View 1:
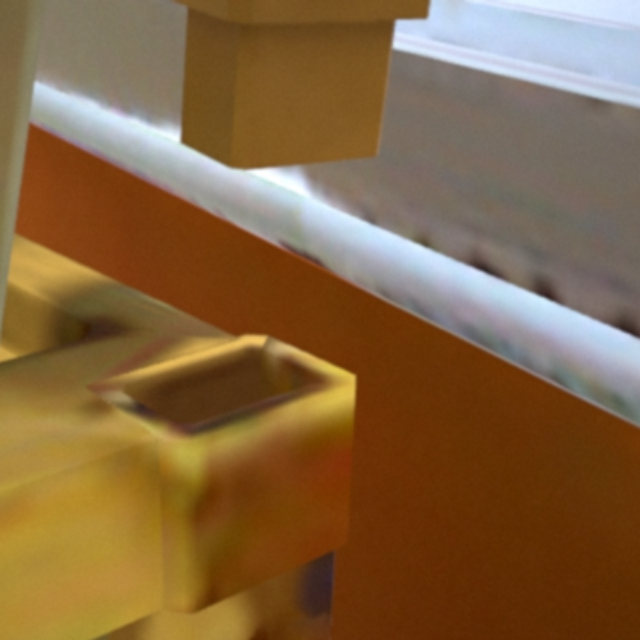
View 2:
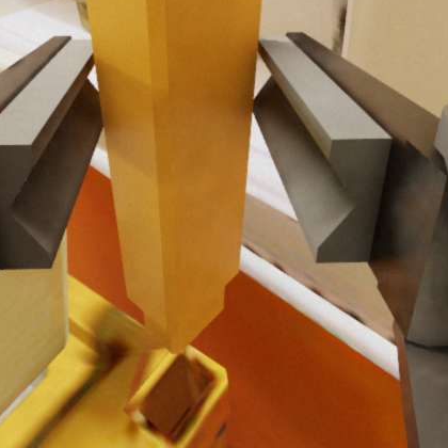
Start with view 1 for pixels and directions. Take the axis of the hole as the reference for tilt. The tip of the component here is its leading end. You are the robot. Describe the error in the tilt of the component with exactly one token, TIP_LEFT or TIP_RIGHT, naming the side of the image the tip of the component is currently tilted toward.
TIP_LEFT

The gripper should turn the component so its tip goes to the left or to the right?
So the tip goes to the right.

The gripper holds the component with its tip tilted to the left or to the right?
The tip is tilted to the left.

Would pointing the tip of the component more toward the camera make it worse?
No

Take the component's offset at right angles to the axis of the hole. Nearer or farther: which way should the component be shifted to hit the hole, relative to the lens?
Nearer

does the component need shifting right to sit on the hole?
no

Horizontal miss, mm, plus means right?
8.4 mm

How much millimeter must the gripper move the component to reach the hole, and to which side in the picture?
8.4 mm to the left
